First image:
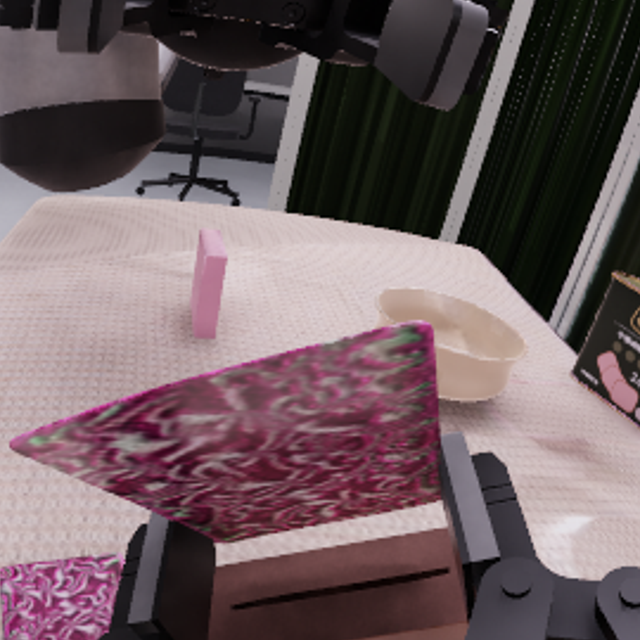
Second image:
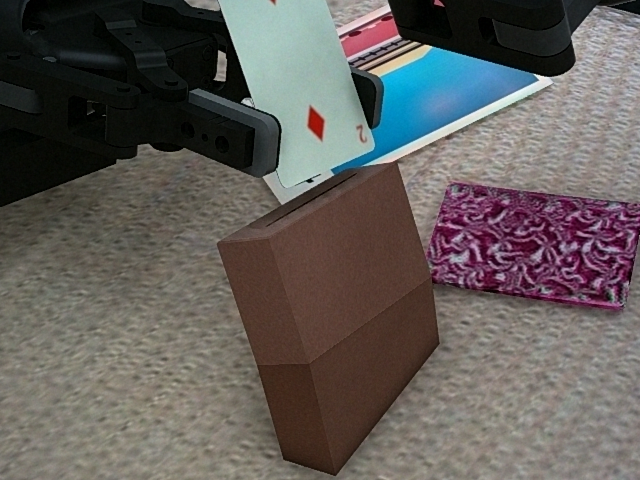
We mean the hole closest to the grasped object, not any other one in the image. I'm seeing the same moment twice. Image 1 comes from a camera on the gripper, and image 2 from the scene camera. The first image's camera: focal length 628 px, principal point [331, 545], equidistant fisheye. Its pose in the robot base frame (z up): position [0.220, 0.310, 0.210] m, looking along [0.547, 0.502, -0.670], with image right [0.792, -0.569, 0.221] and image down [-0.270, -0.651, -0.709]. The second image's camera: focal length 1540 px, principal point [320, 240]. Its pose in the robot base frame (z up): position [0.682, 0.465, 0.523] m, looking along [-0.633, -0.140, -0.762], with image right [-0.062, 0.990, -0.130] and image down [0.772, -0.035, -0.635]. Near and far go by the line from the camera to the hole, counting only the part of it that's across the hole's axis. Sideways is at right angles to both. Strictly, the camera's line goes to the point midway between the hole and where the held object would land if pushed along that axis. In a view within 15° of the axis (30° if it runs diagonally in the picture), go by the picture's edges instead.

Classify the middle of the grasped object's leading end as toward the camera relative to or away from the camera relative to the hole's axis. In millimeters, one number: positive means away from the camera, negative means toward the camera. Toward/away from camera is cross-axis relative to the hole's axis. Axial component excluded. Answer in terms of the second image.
-11
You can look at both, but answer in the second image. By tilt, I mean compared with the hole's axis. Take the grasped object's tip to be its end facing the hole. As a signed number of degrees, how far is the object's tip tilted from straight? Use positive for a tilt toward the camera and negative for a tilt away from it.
+7°
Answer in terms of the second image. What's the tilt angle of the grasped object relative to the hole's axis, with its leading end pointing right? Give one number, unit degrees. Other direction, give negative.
2
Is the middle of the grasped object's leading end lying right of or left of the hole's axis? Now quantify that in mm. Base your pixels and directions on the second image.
10 mm right
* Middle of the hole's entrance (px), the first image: [338, 589]
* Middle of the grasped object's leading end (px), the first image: [329, 522]
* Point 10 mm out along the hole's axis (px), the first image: [333, 581]
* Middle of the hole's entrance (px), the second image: [312, 199]
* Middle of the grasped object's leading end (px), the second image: [331, 168]
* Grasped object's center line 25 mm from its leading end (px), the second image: [308, 103]
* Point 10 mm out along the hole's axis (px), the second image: [304, 174]
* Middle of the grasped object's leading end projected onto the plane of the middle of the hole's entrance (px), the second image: [340, 196]
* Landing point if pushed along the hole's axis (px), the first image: [335, 535]
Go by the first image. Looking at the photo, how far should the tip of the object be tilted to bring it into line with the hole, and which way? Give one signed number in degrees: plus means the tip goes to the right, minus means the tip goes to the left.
-5°
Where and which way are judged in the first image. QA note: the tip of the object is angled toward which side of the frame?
Right
